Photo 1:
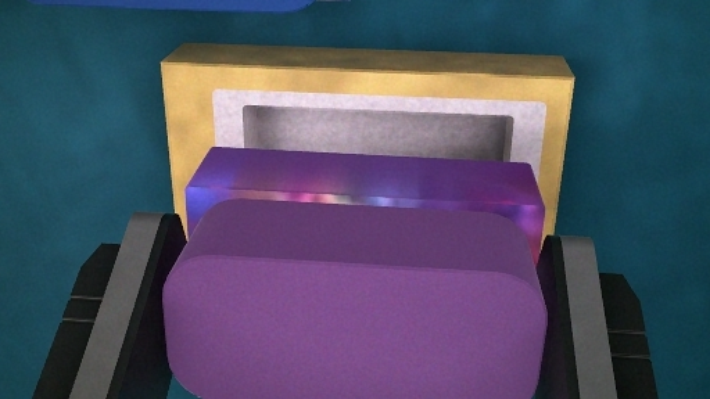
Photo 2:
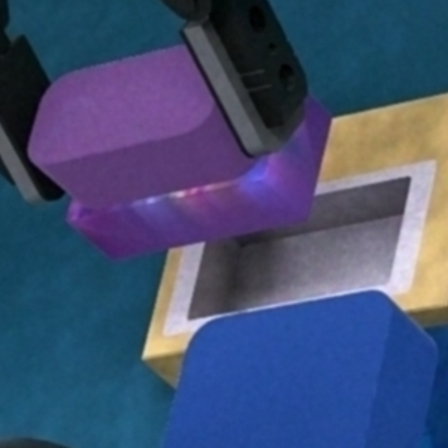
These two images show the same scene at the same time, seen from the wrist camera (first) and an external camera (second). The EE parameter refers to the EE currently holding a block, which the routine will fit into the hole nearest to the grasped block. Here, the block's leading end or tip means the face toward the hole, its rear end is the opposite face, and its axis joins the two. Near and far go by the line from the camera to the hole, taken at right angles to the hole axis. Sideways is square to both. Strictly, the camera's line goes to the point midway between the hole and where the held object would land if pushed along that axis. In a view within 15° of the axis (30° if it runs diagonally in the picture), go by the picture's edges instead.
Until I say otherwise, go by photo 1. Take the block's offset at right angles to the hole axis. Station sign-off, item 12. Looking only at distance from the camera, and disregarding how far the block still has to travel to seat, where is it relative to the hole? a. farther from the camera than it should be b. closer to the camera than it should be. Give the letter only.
b
